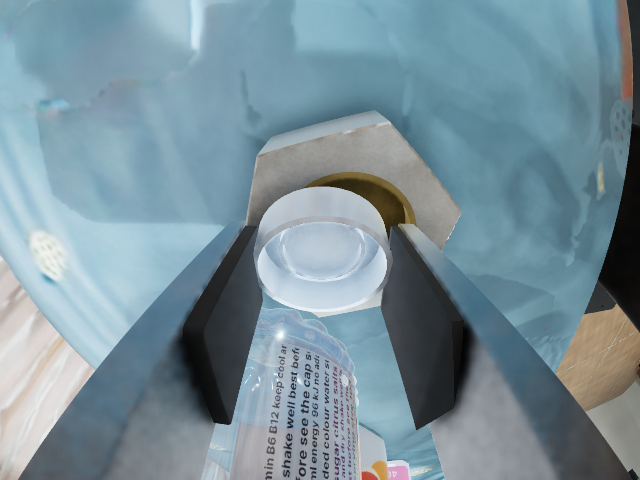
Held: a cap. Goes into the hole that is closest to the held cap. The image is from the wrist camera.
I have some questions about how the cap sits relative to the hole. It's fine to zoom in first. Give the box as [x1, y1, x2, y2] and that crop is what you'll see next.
[190, 40, 530, 380]
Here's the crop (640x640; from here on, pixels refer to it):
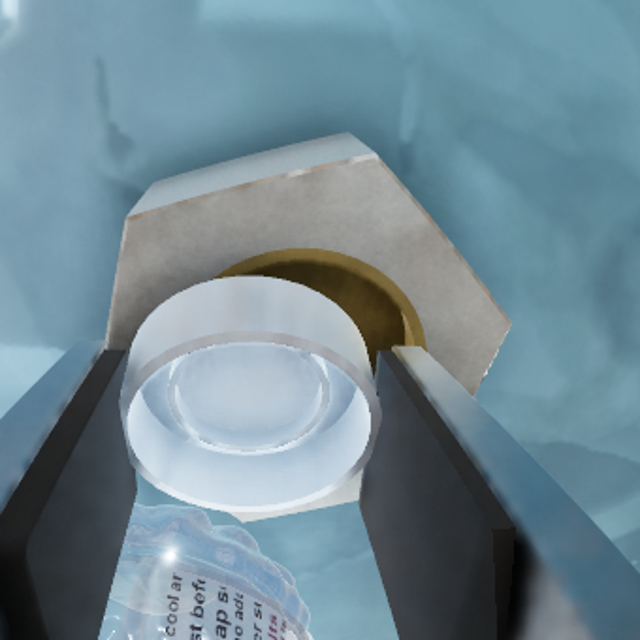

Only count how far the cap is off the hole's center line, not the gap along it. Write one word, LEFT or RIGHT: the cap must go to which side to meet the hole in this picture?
RIGHT

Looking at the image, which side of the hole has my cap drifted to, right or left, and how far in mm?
Left, 7.6 mm

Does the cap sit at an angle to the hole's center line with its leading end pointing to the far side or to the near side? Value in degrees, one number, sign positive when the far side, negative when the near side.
-10.6

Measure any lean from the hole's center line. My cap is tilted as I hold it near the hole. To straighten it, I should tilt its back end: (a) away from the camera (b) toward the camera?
b

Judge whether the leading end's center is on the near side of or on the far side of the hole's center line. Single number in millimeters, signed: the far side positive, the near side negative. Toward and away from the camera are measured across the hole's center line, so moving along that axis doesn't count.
-3.5

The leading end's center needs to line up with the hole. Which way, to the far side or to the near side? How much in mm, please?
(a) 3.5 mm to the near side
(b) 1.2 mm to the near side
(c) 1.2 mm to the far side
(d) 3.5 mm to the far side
d

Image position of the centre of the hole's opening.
(299, 372)

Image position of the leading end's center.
(248, 374)

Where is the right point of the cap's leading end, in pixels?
(367, 367)

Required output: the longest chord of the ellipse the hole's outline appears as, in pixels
235 px

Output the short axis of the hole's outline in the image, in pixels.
201 px

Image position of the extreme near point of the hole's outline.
(295, 260)

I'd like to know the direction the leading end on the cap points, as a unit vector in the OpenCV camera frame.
[0.00, -0.67, 0.74]

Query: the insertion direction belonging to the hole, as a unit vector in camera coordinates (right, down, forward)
[0.02, -0.53, 0.85]

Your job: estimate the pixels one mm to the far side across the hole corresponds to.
5.5

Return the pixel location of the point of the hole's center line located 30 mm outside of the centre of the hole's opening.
(315, 513)

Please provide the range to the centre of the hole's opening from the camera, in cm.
8.7 cm

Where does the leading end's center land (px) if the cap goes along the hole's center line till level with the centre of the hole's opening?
(248, 355)

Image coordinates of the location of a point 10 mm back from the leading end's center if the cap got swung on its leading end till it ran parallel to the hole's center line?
(247, 414)
